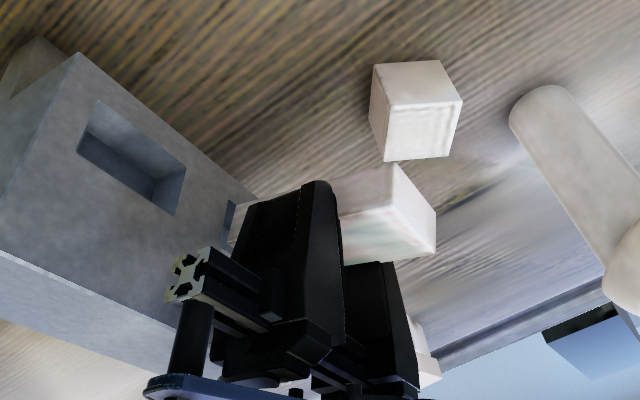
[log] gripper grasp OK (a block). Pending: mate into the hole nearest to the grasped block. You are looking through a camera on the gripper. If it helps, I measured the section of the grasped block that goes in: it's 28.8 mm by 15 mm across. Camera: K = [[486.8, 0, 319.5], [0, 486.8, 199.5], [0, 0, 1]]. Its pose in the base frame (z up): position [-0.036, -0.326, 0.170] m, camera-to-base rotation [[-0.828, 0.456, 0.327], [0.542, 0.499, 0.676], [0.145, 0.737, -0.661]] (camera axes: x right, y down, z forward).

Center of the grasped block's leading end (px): (258, 243)
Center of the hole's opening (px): (255, 244)
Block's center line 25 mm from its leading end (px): (317, 230)
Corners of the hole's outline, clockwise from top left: (228, 198), (285, 242), (281, 287), (219, 246)
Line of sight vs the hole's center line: 54 deg
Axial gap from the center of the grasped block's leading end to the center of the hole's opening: 1.3 mm
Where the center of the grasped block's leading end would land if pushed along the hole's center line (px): (255, 244)

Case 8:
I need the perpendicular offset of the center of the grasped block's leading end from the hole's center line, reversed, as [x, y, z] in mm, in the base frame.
[0.0, 0.1, 0.0]

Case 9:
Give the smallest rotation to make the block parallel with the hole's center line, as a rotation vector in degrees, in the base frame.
[0, -6, 0]

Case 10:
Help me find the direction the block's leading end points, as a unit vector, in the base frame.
[0.95, 0.01, -0.31]

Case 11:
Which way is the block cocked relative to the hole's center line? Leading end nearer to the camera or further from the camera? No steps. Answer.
Further

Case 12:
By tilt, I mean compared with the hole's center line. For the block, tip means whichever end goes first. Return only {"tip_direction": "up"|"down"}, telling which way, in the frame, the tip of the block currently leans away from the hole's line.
{"tip_direction": "up"}

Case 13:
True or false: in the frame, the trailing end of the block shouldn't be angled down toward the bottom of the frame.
True

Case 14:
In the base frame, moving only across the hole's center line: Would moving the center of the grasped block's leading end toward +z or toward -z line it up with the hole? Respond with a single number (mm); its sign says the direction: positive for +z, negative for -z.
0.0

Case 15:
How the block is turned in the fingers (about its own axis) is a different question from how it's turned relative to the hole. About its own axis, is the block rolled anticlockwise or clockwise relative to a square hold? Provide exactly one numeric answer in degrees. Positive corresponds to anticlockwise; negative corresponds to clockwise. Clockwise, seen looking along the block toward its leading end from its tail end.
+1

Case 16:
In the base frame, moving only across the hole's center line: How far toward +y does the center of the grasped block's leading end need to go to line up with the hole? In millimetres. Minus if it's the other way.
+0.1

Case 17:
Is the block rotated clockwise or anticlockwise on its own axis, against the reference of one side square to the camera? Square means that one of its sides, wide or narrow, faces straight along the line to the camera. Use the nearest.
Clockwise
